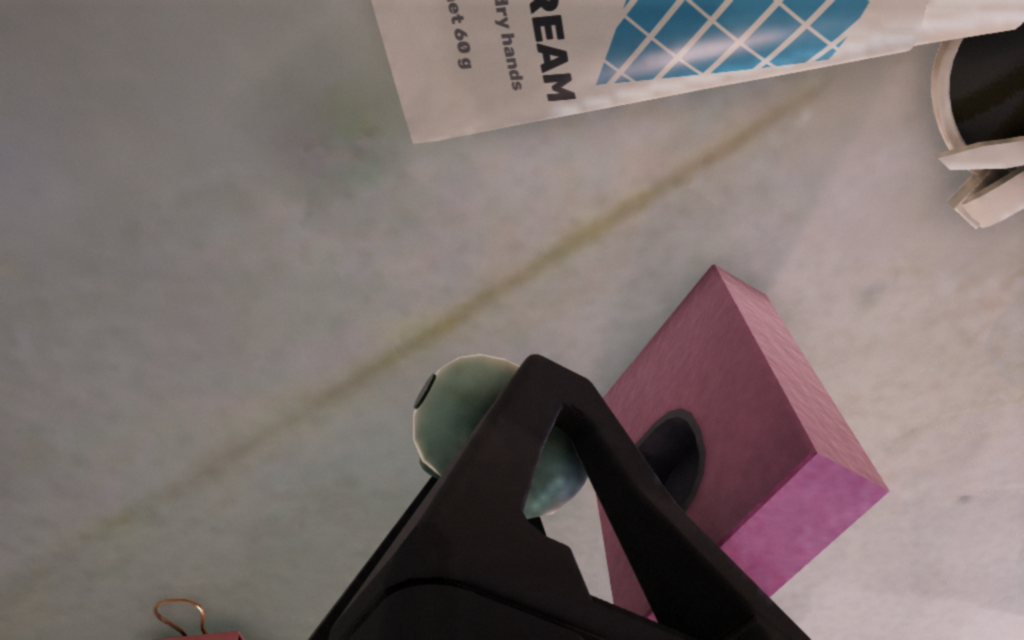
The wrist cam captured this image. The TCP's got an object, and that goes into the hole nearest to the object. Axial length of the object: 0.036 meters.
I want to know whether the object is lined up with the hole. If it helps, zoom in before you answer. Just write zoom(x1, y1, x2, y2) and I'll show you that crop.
zoom(310, 140, 810, 640)
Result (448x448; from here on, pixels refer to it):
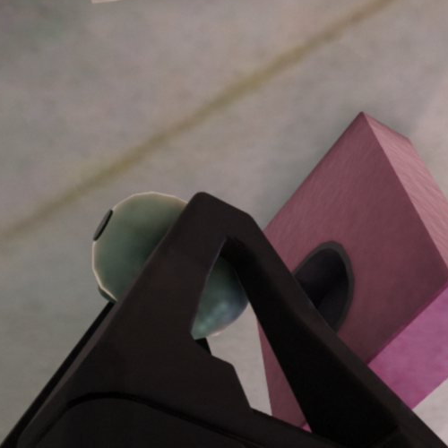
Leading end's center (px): (242, 304)
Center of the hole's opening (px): (310, 302)
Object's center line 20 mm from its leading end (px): (165, 260)
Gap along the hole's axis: 22.5 mm
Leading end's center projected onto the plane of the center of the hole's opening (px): (322, 341)
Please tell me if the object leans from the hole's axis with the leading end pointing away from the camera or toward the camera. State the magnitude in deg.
6° toward
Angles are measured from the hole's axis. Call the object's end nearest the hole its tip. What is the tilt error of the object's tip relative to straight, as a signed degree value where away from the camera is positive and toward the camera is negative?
-6°
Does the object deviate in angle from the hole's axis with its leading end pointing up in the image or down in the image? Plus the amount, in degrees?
4° down
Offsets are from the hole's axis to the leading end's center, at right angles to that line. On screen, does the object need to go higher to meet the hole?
Yes
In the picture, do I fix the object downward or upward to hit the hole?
Fix it upward in the picture.
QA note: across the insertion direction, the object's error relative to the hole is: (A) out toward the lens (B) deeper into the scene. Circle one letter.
A
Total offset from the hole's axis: 13.7 mm
